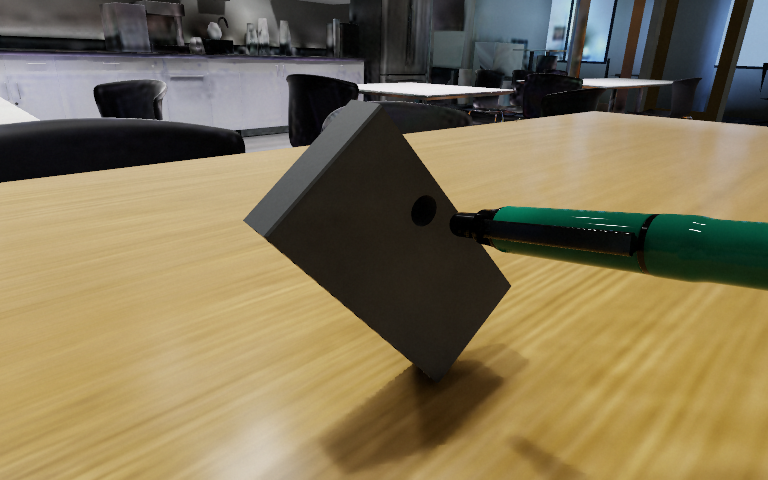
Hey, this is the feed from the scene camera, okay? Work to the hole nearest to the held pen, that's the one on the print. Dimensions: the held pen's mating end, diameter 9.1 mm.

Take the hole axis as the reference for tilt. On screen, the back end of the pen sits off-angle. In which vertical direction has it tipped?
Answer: Up

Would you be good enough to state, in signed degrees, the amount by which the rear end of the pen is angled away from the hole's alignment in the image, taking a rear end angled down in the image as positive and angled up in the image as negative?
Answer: -11°

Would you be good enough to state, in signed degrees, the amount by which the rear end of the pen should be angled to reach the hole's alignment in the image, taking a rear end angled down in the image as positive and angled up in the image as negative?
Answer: +11°

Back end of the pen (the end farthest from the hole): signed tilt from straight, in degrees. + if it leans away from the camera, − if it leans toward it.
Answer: -5°
